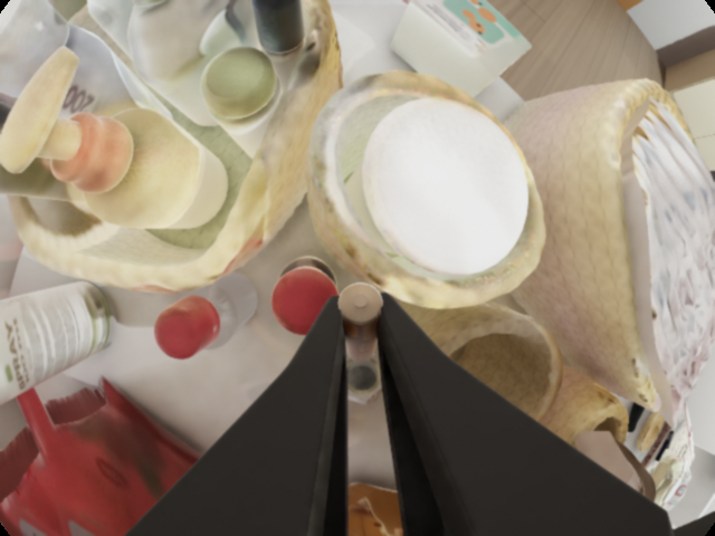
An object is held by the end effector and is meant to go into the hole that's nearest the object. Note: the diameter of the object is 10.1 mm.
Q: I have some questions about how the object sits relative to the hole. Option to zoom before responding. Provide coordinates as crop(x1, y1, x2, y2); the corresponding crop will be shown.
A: crop(310, 290, 440, 420)
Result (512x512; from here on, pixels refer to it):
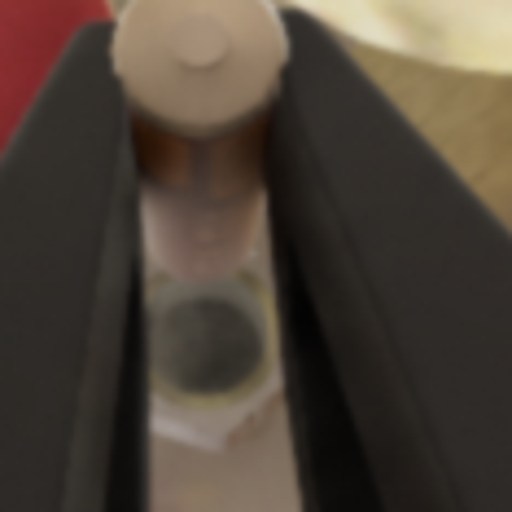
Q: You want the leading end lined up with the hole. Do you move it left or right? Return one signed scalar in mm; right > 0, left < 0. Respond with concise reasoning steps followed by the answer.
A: Leading end at (200, 230), hole at (204, 332)
Gap along the axis ≈ 30.9 mm
Pushed straight in, it lands at (201, 305)
Its miss has a component of 2.5 px left
Scale that way ≈ 8.66 px/mm
Offset = 2.5 / 8.66 = 0.3 mm
Answer: +0.3
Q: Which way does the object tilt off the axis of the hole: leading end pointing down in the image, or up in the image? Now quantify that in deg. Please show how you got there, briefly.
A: Leading end at (200, 230)
30 mm back along its center line: (200, 123)
If it were straight, that would be at (199, 106)
The difference has a component of 16.9 px down in the image
At about 13.59 px/mm, that's 16.9 / 13.59 = 1.2 mm
Its back end leans asin(1.2 / 30) = 2° that way, so its leading end points up in the image
Answer: up, 2°
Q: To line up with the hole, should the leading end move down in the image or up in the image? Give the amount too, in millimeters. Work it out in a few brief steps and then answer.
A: Leading end at (200, 230), hole at (204, 332)
Gap along the axis ≈ 30.9 mm
Pushed straight in, it lands at (201, 305)
Its miss has a component of 26.9 px up in the image
Scale that way ≈ 8.37 px/mm
Offset = 26.9 / 8.37 = 3.2 mm
Answer: down, 3.2 mm
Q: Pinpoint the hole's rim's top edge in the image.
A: (204, 271)
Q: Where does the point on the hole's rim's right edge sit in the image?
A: (268, 332)
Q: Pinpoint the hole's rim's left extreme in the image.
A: (140, 332)
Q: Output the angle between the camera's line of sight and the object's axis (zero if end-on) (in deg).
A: 14°
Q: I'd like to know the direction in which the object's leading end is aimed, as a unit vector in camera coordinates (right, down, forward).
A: [0.01, 0.49, 0.87]
